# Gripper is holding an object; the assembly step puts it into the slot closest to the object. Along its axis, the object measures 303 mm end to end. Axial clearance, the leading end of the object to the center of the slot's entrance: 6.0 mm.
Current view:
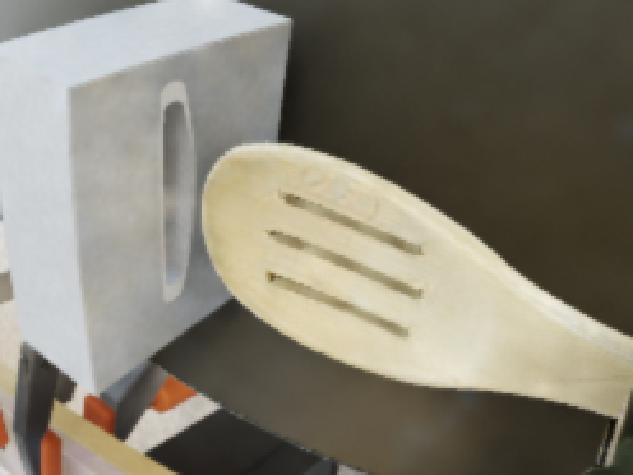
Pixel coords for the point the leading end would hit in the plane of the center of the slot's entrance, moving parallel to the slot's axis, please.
(188, 197)
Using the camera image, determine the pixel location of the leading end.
(203, 205)
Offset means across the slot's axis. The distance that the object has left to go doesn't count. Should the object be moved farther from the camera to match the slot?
No
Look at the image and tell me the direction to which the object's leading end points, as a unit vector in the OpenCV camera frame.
[-0.92, -0.36, 0.17]
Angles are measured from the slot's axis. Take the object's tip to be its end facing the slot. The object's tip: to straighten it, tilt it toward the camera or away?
Away, by 3°.
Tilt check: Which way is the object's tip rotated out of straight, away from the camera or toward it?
The tip is rotated 3° toward the camera.
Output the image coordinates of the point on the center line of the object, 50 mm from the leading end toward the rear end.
(356, 272)
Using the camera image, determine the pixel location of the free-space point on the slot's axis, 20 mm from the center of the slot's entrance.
(230, 223)
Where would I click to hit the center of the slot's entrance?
(178, 196)
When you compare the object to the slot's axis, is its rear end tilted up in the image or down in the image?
up
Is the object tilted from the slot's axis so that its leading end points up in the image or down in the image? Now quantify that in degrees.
down, 3 degrees
